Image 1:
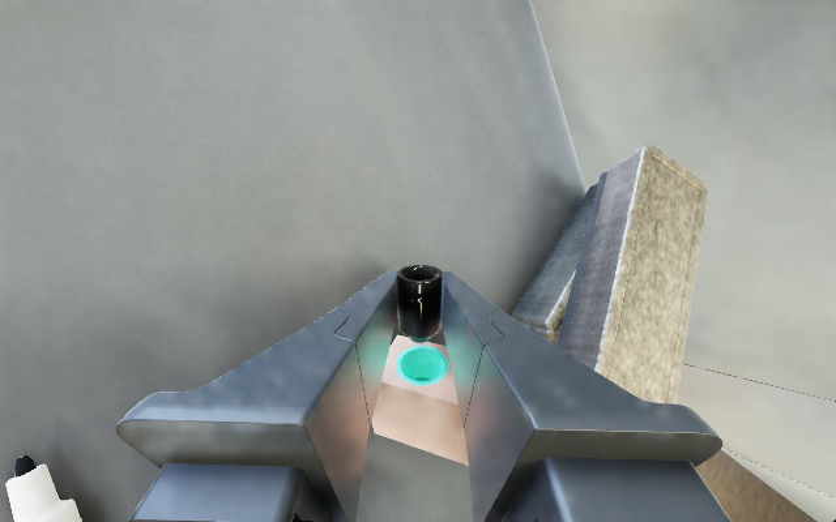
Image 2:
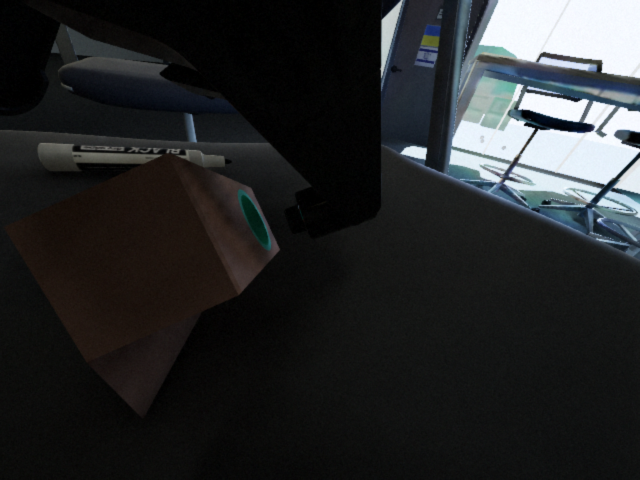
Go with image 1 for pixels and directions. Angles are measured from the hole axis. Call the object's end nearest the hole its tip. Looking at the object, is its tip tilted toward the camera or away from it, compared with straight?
toward

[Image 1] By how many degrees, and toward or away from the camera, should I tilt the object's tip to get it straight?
4.3 degrees, away from the camera.

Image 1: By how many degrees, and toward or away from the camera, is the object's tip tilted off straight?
4.3 degrees, toward the camera.

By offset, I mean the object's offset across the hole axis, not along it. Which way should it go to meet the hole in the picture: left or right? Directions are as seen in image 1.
Right

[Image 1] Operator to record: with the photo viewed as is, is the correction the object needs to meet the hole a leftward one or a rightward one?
Rightward

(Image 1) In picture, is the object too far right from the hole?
No

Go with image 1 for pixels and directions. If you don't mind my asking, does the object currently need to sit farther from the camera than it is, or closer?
closer
